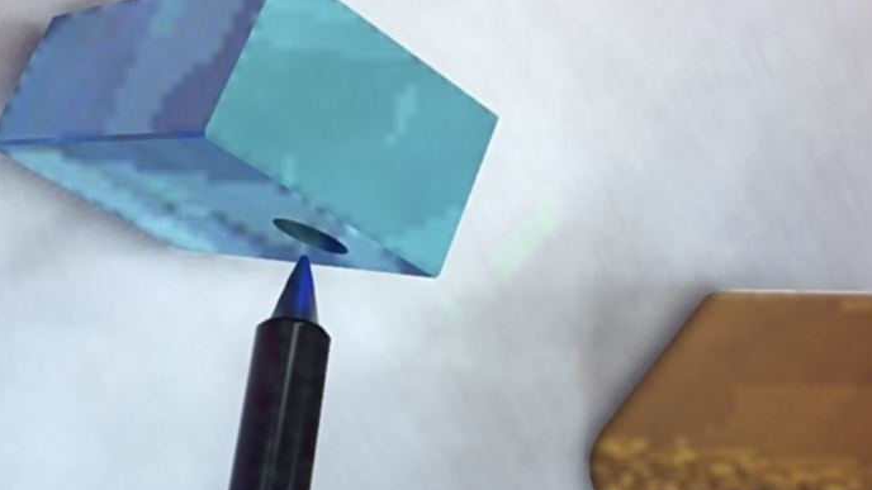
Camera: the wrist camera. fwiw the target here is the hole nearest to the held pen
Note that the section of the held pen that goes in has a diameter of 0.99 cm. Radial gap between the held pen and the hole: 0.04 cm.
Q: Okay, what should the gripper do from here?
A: Tilt the held pen's rear end 13° left and 10° farther from the camera, pivoting on its leading end. Move the held pen 5 mm closer to the camera. Then guide it straight in.
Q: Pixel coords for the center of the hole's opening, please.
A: (310, 236)
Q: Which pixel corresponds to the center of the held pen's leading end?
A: (304, 256)
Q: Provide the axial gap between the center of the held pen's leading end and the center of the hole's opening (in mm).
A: 2
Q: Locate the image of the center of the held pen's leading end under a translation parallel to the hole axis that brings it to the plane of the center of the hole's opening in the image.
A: (309, 244)
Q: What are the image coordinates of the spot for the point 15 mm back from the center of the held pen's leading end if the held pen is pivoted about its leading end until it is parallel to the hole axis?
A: (260, 362)
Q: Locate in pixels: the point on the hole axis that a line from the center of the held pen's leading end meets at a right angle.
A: (305, 249)
